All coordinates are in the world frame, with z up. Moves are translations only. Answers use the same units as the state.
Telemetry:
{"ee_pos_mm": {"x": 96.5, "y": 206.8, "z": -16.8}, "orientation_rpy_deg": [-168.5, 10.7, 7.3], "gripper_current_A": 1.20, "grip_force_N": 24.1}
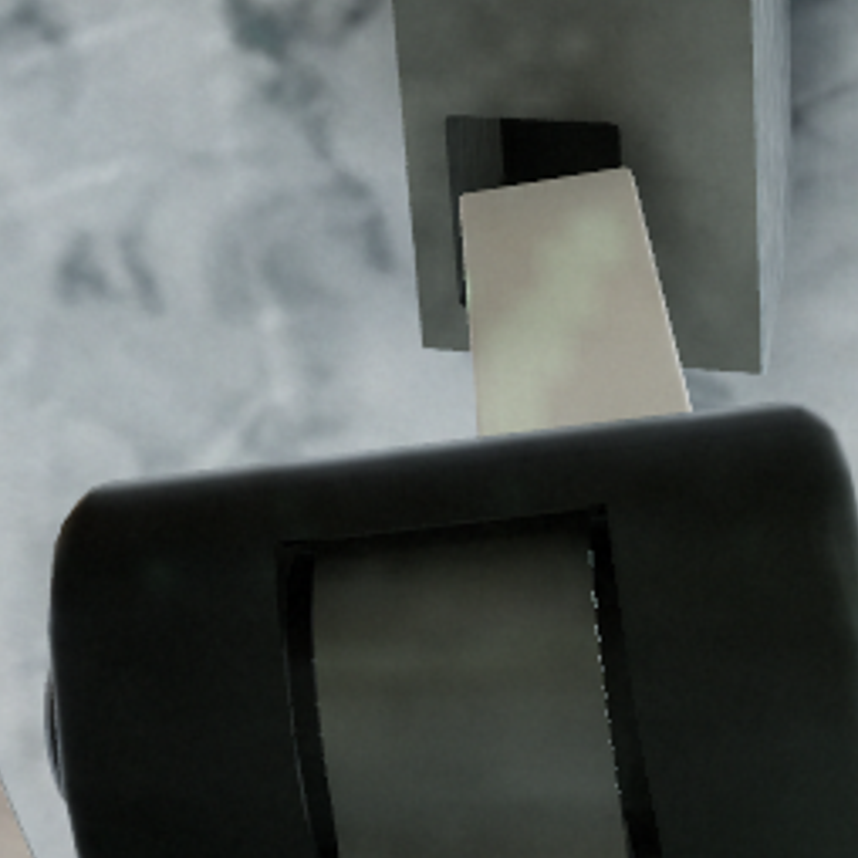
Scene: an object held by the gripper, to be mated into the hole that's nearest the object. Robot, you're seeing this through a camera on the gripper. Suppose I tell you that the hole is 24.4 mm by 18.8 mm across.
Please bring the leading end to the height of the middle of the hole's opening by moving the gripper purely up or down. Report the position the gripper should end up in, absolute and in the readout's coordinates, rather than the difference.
{"x": 96.5, "y": 206.8, "z": -27.0}

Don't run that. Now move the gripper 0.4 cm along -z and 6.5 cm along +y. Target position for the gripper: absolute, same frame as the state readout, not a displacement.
{"x": 96.5, "y": 271.8, "z": -20.8}
